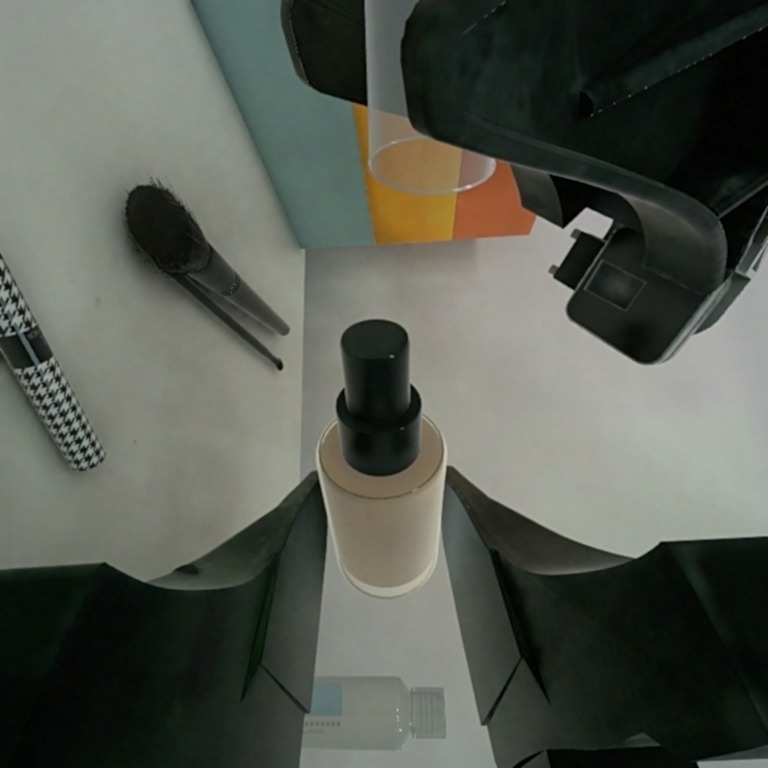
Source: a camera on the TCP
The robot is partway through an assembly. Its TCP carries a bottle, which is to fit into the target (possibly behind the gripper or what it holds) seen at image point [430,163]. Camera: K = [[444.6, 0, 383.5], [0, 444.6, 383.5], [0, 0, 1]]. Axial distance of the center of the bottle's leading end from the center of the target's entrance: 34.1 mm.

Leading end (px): (374, 336)
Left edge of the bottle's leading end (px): (338, 336)
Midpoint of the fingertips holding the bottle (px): (380, 465)
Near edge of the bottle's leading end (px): (372, 358)
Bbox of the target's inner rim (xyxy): [372, 139, 491, 192]
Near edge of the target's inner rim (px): (434, 193)
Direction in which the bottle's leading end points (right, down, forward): [-0.03, -0.74, -0.67]
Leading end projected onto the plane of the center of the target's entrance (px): (365, 188)
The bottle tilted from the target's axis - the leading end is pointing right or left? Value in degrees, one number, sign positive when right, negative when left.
-0.5
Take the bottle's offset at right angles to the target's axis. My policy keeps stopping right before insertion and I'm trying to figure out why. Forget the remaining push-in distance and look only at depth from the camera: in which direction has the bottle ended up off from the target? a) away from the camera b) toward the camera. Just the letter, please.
b
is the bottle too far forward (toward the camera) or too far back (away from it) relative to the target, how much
too far forward, 9 mm
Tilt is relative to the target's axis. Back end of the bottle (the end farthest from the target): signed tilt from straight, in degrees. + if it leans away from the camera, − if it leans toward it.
-8.2°
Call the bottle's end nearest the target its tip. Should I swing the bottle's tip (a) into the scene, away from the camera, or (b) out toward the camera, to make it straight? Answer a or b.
b
